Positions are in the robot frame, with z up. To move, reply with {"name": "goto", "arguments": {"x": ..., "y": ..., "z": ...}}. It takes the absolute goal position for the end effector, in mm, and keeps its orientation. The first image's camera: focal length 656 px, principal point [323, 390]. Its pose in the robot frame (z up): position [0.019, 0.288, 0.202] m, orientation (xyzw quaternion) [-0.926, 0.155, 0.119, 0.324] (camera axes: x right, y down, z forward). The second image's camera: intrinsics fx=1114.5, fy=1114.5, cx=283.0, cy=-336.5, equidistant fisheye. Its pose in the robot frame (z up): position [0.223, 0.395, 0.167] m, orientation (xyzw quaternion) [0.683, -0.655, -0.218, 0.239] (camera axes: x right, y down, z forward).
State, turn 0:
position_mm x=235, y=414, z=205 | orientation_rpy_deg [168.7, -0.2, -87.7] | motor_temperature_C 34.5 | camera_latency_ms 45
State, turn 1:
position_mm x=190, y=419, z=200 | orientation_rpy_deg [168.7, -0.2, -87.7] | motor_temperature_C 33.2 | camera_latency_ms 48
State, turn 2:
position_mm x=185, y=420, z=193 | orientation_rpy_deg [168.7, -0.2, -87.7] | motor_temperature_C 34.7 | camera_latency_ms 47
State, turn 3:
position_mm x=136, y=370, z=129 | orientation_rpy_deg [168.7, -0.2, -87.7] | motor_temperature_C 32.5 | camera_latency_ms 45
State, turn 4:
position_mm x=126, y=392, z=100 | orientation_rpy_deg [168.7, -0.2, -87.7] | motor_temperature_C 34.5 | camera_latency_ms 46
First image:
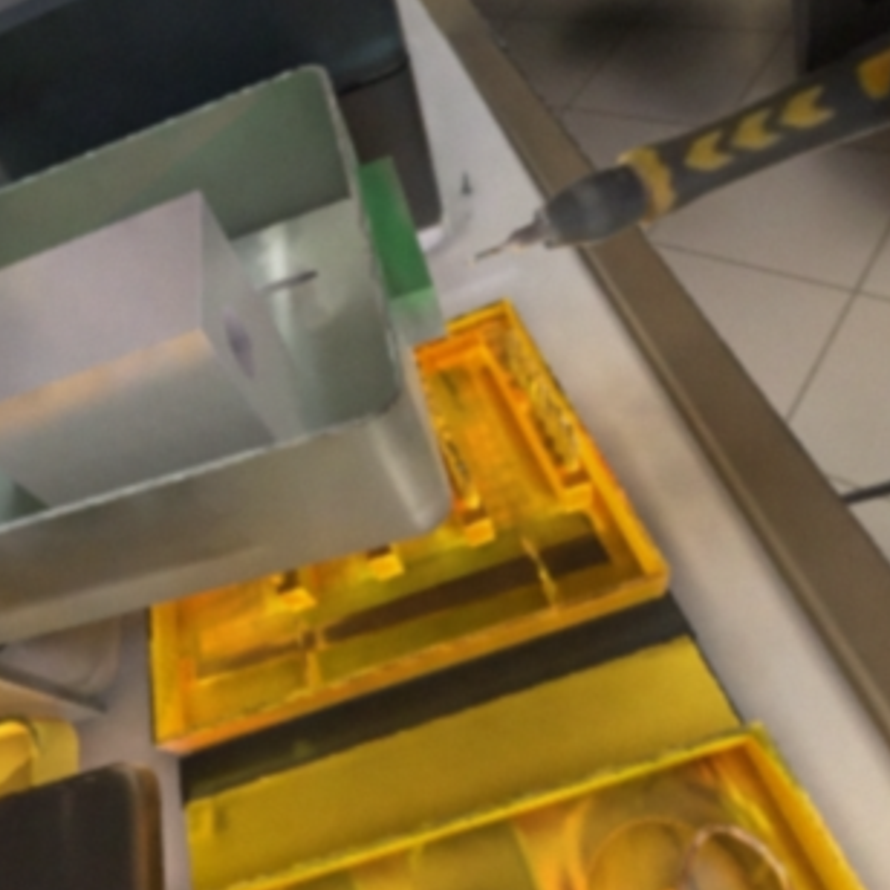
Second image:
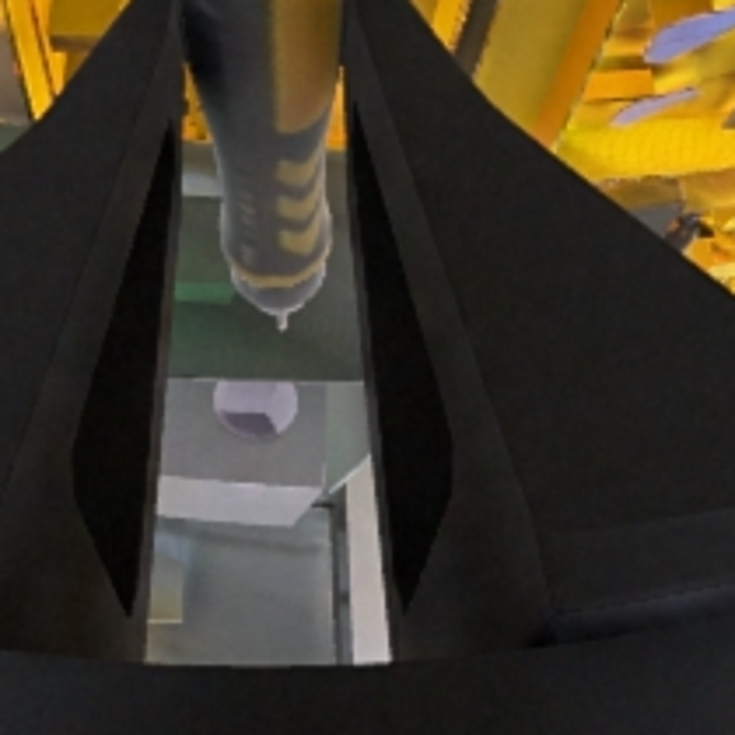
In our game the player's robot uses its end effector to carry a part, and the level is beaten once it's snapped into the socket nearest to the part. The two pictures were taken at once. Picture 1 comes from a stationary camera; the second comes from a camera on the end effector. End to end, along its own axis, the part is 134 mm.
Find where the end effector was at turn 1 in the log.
x=190, y=419, z=200
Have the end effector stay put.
{"name": "goto", "arguments": {"x": 126, "y": 392, "z": 100}}
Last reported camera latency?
46 ms
